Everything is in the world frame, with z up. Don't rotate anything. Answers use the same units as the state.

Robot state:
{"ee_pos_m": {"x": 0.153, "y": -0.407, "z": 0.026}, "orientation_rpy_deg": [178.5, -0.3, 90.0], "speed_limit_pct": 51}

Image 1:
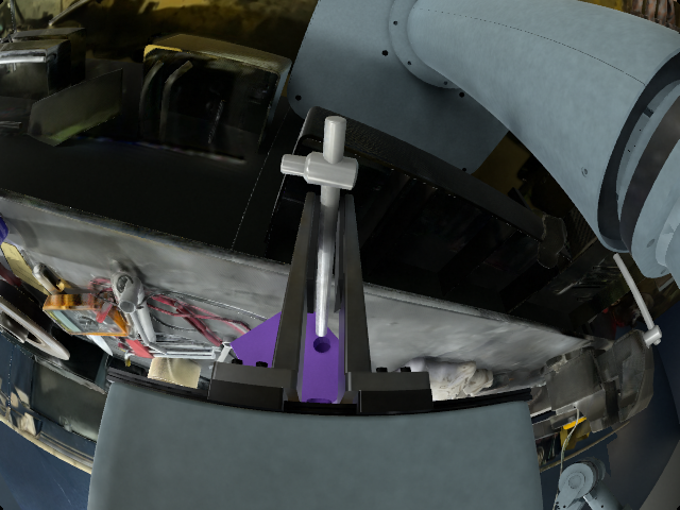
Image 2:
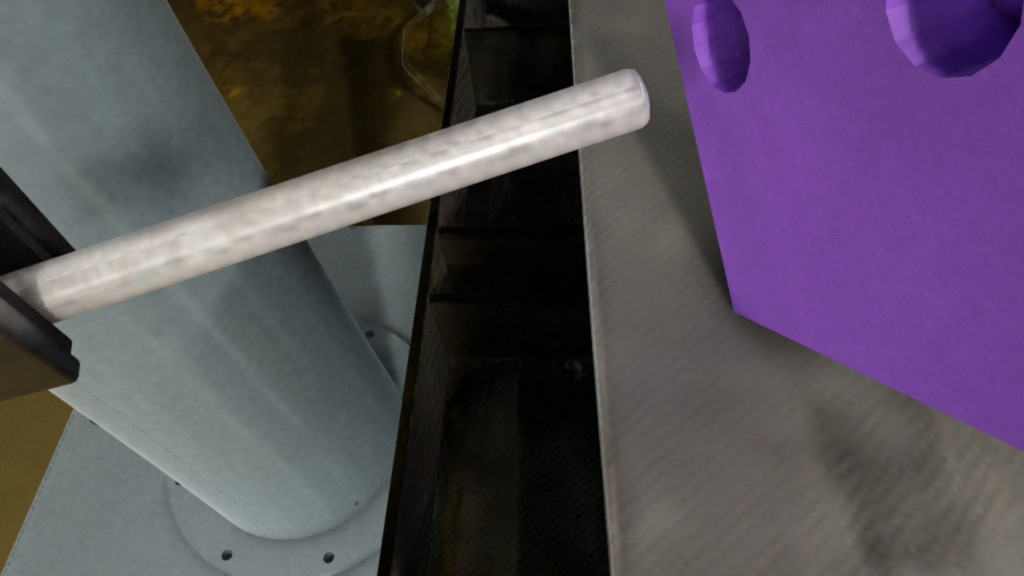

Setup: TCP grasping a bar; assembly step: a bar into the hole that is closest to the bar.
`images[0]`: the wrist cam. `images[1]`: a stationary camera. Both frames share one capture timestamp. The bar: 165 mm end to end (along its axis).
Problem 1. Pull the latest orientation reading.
[178.5, -0.3, 90.0]
